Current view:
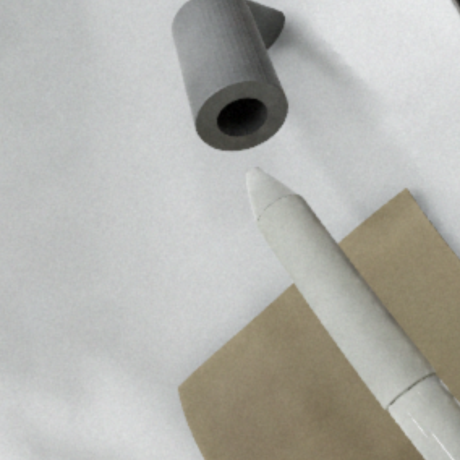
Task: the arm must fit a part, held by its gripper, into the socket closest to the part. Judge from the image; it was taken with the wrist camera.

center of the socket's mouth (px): [242, 117]
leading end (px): [252, 172]
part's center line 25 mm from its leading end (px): [321, 270]
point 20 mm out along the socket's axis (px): [265, 182]
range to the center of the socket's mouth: 14.9 cm
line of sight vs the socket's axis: 46.0°

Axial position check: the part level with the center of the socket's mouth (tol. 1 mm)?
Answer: no
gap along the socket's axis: 0.0231 m
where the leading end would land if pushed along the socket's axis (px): [226, 94]
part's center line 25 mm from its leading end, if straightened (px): [290, 278]

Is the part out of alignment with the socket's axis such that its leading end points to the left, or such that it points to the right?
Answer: left

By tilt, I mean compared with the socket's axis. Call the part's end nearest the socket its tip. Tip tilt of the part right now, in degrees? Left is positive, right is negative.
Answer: +12.8°

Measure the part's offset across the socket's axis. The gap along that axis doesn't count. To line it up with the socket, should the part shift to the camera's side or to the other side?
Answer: the other side

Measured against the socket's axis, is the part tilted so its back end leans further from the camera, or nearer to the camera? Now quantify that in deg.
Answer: further, 6.2°

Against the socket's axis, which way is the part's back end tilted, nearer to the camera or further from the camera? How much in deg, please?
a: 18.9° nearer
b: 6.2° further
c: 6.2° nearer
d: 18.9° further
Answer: b
